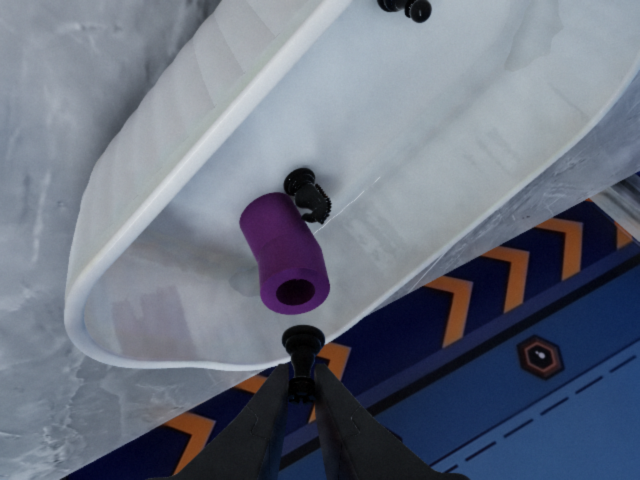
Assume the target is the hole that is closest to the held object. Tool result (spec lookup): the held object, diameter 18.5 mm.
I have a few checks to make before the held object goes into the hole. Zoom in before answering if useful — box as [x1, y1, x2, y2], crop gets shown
[170, 230, 390, 450]
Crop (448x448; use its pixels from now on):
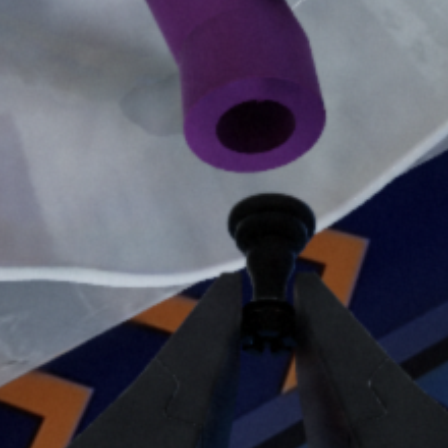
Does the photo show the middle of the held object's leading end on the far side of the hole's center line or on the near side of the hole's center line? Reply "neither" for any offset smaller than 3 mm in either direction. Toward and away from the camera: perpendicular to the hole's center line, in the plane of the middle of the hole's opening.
near side
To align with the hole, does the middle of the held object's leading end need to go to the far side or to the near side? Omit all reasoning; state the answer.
far side
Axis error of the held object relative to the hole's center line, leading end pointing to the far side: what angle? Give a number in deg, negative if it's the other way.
-1
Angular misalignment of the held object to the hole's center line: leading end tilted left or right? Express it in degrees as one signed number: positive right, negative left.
9
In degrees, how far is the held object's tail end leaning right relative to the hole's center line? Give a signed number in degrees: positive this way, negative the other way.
-9
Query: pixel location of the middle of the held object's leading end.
[272, 216]
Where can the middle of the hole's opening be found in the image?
[255, 127]
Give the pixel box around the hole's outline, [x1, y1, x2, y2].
[215, 99, 295, 153]
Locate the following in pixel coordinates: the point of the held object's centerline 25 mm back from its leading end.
[268, 328]
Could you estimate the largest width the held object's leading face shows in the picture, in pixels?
88 px
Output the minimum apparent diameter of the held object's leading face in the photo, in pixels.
51 px
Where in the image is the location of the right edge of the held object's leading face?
[316, 215]
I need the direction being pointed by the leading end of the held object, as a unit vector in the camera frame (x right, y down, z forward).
[0.00, -0.68, 0.73]
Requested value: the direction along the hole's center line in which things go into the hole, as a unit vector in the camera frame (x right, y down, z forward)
[-0.15, -0.66, 0.74]
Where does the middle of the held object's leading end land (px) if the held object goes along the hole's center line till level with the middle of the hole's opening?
[255, 107]
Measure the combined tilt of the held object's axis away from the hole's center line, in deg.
9°
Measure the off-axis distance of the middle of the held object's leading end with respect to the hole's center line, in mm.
7.1 mm
